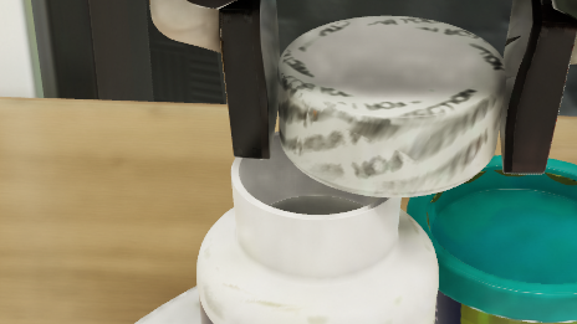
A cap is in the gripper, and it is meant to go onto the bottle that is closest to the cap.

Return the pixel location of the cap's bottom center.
(385, 142)
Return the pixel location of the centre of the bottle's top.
(316, 169)
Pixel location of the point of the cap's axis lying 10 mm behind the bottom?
(387, 94)
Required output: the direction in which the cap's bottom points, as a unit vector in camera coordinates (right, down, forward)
[0.04, 0.86, 0.50]
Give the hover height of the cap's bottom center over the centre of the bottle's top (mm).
2.6
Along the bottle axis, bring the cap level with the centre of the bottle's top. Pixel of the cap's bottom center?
(384, 154)
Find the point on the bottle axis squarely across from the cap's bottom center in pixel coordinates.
(316, 157)
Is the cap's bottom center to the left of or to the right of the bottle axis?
right
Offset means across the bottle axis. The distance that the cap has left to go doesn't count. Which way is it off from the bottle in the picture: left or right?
Right
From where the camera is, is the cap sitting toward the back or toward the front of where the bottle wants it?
back
